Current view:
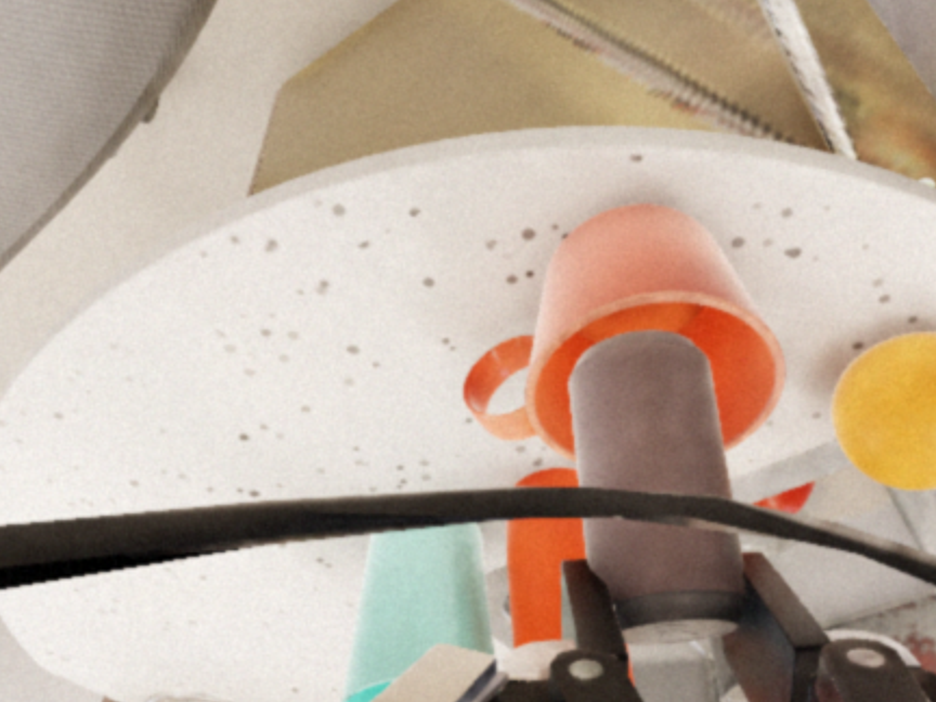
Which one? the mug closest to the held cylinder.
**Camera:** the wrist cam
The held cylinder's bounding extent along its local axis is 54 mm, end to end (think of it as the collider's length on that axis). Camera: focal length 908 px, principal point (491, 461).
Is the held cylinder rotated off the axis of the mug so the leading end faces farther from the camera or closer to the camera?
closer
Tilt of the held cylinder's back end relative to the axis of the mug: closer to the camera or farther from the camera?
farther
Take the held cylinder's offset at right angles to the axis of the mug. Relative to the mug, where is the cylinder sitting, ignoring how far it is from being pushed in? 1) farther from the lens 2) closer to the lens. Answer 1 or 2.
2
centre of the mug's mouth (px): (653, 394)
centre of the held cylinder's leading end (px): (636, 358)
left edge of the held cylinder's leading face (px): (574, 368)
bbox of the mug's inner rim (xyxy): [534, 301, 774, 469]
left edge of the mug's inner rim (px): (537, 415)
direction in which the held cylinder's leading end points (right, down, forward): [-0.06, -0.93, 0.37]
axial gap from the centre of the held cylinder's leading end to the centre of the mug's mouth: 12.8 mm
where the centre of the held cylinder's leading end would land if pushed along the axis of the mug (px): (628, 316)
